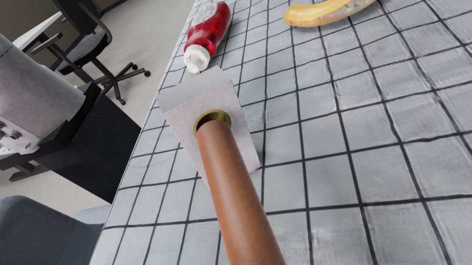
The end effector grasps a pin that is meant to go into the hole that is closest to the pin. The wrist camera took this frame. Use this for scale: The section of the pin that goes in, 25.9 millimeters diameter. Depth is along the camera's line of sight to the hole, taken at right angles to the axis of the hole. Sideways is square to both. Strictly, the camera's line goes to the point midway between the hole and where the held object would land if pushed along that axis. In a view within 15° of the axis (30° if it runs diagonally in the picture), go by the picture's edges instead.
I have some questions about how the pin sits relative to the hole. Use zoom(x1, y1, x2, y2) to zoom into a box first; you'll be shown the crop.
zoom(130, 80, 300, 250)
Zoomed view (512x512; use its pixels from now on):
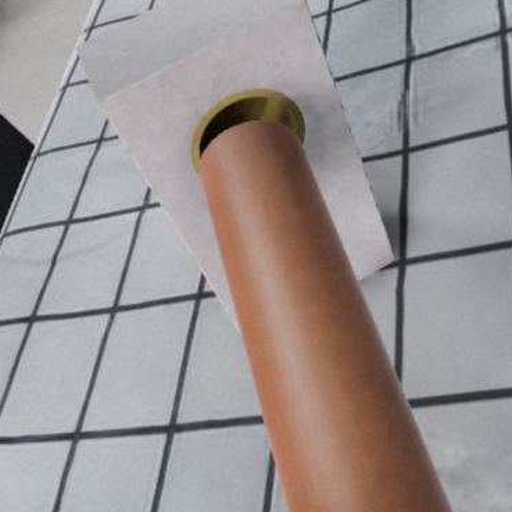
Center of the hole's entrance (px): (249, 142)
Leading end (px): (250, 159)
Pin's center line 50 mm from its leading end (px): (306, 325)
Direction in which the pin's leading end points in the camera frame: [-0.29, -0.66, 0.69]
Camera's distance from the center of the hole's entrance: 19.9 cm
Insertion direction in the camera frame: [-0.40, -0.53, 0.75]
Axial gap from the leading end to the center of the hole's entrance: 9 mm
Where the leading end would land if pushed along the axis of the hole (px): (238, 139)

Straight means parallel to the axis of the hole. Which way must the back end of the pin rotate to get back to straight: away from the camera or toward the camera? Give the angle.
Toward the camera, 5°

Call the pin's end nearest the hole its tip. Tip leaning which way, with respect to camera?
Toward the camera.

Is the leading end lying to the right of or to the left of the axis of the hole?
Left

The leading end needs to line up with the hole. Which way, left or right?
Right

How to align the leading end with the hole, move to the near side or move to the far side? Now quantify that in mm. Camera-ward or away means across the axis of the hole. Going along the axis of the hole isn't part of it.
Far side, 3 mm

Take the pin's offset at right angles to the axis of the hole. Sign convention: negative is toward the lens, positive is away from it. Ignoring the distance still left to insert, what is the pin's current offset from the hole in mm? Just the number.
-3

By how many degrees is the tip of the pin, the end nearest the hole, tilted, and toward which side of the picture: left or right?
10° to the right

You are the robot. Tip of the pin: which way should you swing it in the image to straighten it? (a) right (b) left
b
